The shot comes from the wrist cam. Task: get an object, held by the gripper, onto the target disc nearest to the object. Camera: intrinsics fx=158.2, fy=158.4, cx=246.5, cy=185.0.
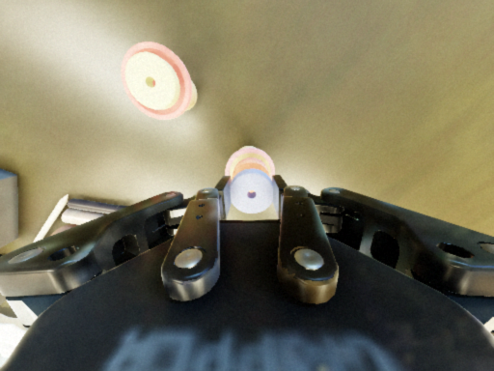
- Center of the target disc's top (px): [251, 181]
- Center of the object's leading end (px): [251, 188]
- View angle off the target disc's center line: 24 degrees
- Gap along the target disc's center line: 15.6 mm
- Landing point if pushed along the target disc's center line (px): [250, 181]
